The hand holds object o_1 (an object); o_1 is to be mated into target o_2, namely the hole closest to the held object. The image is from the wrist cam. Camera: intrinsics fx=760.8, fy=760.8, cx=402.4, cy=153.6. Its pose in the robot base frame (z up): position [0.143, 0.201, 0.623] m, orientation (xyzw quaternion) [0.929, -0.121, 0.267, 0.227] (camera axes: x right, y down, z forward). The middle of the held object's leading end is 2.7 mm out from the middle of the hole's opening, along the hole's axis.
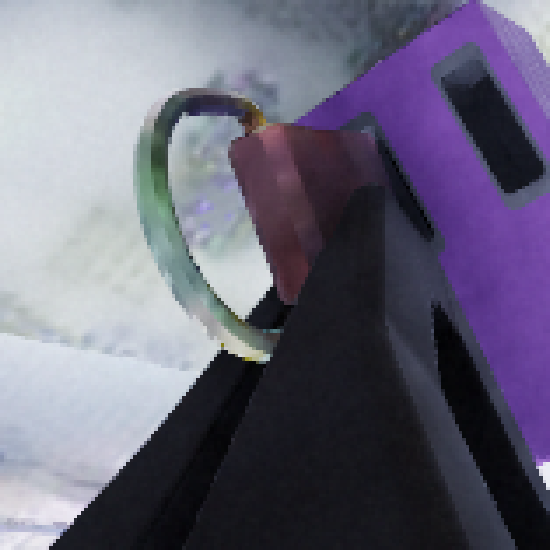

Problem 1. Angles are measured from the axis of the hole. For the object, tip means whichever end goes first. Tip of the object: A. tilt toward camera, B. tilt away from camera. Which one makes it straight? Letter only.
A
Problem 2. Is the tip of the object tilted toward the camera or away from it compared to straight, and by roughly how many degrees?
Away from the camera, 4°
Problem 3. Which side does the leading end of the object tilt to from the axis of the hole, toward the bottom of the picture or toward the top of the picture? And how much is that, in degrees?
1° down
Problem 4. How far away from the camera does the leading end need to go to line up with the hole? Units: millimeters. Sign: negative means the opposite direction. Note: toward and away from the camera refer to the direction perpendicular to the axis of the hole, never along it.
-0.2
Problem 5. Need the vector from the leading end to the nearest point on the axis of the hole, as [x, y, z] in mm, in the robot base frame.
[0.2, 0.4, -0.1]
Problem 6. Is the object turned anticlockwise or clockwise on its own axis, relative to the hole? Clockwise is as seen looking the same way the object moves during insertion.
Clockwise
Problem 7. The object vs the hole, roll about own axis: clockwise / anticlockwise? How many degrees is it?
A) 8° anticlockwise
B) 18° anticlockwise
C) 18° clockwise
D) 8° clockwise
D
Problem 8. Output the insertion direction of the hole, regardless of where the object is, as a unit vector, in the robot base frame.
[0.71, -0.46, -0.53]
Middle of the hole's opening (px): (386, 190)
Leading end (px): (378, 196)
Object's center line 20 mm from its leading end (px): (313, 207)
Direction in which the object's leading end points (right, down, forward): [0.29, 0.00, 0.96]
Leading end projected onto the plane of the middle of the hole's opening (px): (385, 194)
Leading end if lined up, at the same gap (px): (378, 192)
